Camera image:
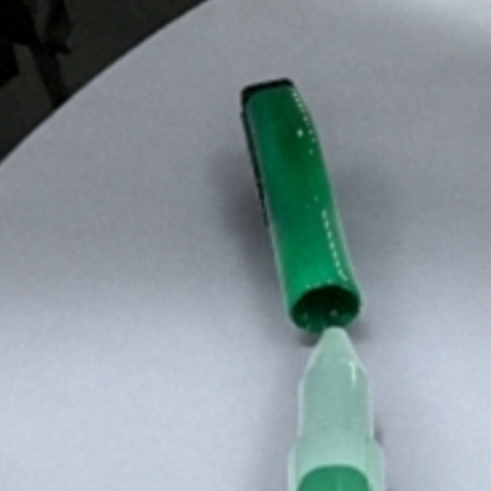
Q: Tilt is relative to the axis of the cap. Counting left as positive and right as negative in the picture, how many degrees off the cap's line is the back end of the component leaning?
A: 9°
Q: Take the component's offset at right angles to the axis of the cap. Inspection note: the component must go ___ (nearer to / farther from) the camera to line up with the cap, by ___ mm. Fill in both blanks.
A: Farther from, 2.8 mm
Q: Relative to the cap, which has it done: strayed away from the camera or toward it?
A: toward
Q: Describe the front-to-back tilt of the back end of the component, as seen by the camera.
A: Leaning toward the camera
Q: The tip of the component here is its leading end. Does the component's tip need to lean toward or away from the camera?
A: It needs to lean toward the camera.
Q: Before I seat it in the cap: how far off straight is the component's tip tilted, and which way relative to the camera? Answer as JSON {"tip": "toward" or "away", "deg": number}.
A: {"tip": "away", "deg": 8}
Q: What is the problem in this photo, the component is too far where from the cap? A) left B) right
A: B
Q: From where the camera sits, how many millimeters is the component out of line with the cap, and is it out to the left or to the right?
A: 1.0 mm, to the right
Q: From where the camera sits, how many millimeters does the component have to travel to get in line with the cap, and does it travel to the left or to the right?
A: 1.0 mm, to the left
